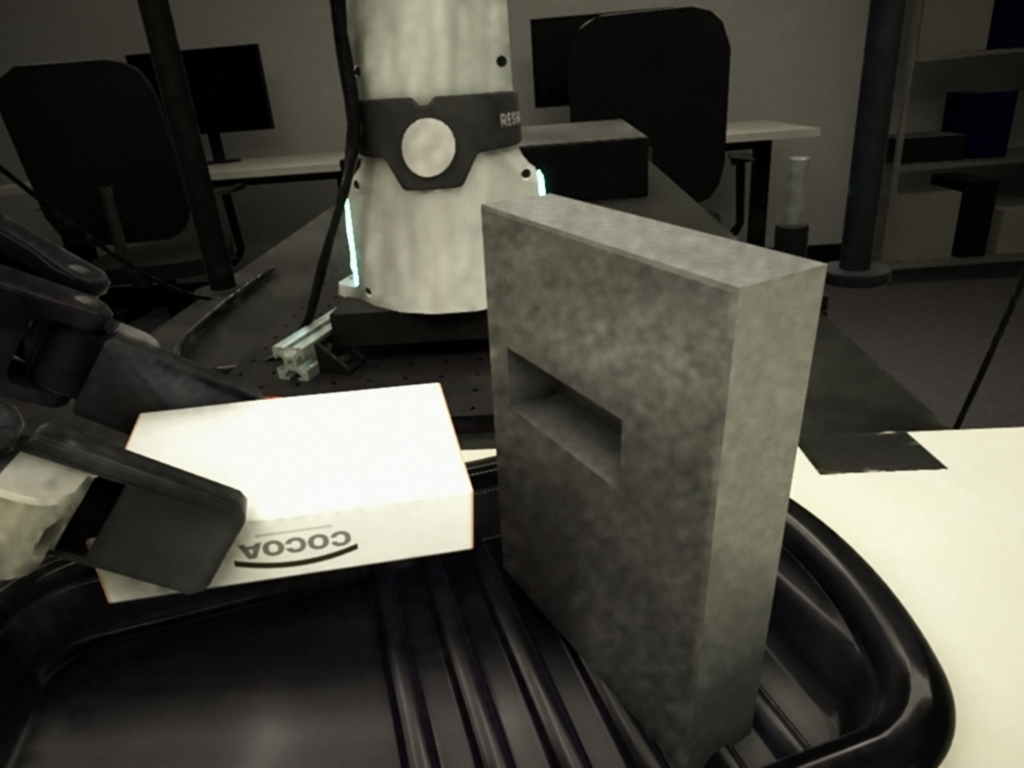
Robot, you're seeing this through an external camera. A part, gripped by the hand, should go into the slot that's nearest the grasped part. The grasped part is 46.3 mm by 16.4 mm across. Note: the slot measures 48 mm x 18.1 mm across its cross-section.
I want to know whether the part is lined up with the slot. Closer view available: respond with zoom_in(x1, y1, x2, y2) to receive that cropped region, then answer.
zoom_in(80, 138, 710, 768)
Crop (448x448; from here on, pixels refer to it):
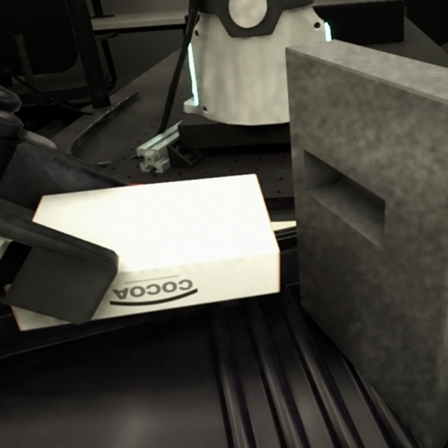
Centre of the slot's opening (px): (340, 195)
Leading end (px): (266, 227)
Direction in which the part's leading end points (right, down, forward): [0.97, -0.10, 0.22]
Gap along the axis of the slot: 24.7 mm
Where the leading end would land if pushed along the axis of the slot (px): (328, 206)
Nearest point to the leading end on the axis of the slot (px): (275, 216)
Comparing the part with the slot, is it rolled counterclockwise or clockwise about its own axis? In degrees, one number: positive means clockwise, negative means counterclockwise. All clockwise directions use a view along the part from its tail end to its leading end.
+5
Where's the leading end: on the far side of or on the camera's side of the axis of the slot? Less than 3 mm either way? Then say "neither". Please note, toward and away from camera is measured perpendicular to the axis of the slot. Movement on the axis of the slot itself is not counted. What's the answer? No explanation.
Far side
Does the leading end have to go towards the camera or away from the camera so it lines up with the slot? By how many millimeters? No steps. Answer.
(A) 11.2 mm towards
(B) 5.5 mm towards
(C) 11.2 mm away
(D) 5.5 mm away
A
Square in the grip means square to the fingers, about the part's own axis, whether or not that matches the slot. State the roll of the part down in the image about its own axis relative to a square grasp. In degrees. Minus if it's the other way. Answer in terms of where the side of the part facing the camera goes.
+6
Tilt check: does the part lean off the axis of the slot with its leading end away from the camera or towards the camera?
Towards
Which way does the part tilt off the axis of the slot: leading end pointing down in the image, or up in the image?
Down
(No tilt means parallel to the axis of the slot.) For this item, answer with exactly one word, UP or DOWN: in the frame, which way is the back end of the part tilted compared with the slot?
UP
